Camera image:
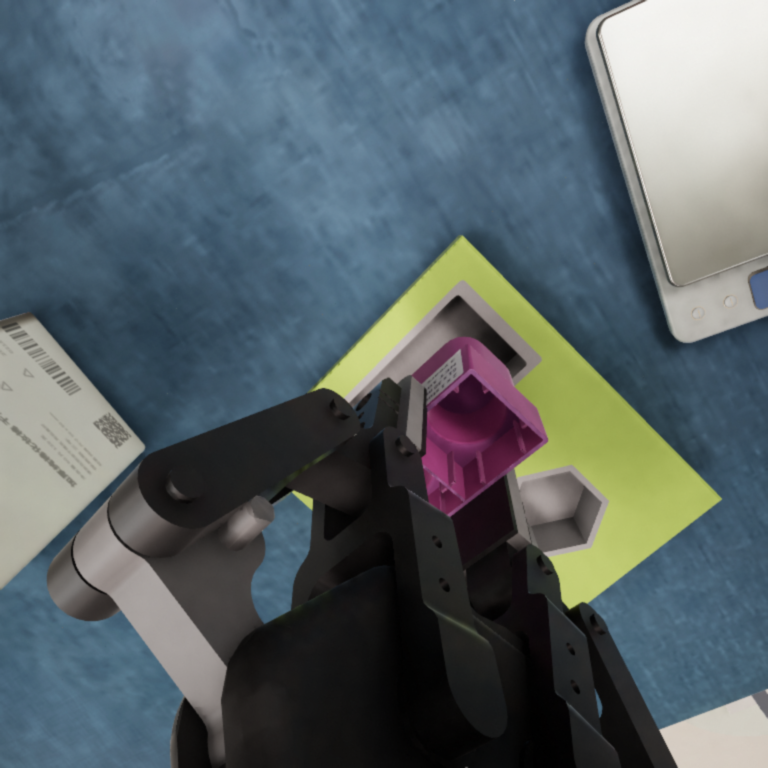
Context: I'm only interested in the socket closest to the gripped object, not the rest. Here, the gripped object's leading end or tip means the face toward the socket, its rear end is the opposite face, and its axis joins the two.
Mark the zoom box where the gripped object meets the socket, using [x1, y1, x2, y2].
[240, 180, 580, 520]
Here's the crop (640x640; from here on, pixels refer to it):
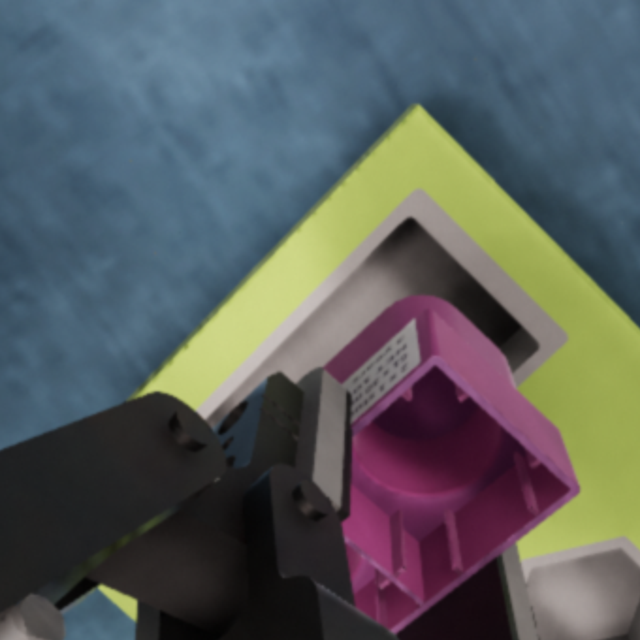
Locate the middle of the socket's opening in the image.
(354, 398)
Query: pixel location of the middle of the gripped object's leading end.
(356, 433)
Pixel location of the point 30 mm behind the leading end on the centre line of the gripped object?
(357, 522)
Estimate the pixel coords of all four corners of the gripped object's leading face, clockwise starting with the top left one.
(195, 484), (421, 274), (530, 378), (300, 570)
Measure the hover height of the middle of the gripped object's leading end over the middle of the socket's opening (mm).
22.5 mm
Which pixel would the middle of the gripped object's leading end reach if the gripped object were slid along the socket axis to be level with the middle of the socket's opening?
(357, 400)
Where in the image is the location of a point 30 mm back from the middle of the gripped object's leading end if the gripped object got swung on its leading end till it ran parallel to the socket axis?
(356, 489)
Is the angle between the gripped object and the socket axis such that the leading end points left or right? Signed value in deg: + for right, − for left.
0
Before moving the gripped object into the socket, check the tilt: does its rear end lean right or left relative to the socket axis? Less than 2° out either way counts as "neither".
neither
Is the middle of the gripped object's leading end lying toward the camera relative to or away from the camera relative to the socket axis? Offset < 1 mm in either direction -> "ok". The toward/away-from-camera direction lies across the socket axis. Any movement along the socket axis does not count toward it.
ok
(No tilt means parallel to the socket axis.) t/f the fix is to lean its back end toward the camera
true
